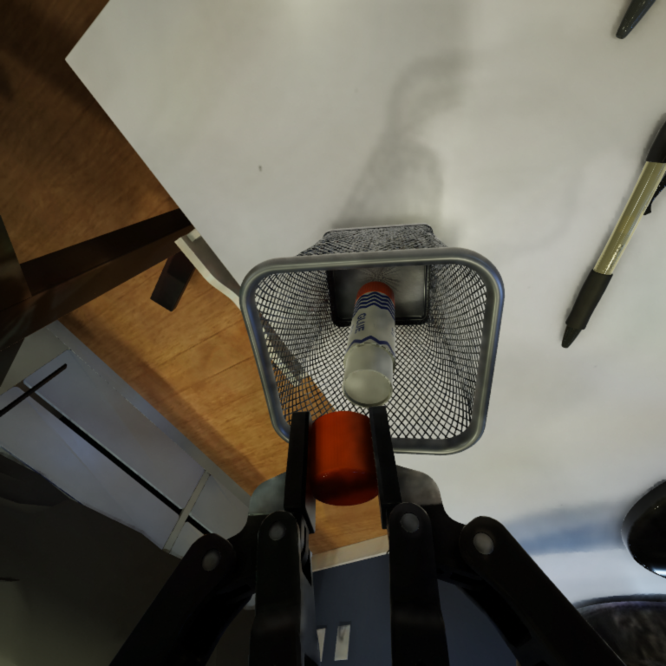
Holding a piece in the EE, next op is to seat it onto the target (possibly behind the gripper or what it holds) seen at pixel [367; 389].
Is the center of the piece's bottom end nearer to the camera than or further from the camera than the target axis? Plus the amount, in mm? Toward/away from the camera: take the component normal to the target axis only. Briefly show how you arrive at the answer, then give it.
Leading end at [342, 431], target at [367, 389]
Gap along the axis ≈ 24.5 mm
Pushed straight on, it lands at [349, 391]
Its miss has a component of 4.8 px further from the camera
Scale that way ≈ 1.64 px/mm
Offset = 4.8 / 1.64 = 2.9 mm
So: Further, 2.9 mm
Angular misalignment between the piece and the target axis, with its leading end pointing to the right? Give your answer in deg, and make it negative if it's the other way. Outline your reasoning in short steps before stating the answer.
Leading end at [342, 431]
20 mm back along its center line: [345, 478]
If it were straight, that would be at [335, 473]
The difference has a component of 9.7 px to the right
At about 2.77 px/mm, that's 9.7 / 2.77 = 3.5 mm
Its back end leans asin(3.5 / 20) = 10° that way, so its leading end points to the left
So: -10
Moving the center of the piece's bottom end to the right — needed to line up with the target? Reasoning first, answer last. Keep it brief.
Leading end at [342, 431], target at [367, 389]
Gap along the axis ≈ 24.5 mm
Pushed straight on, it lands at [349, 391]
Its miss has a component of 17.3 px to the left
Scale that way ≈ 2.15 px/mm
Offset = 17.3 / 2.15 = 8.0 mm
So: Yes
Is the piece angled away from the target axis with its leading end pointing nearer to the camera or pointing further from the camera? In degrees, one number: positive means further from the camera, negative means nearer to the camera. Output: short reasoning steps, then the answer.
If it were straight, the piece would be seen about 48° from end-on
It's seen about 56° from end-on
Its back end leans 56 - 48 = 8° further from the camera, so its leading end points nearer to the camera
So: -8
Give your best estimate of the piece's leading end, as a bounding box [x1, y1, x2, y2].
[309, 410, 375, 449]
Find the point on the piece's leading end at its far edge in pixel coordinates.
[340, 449]
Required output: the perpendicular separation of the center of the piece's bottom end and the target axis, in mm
8.6 mm
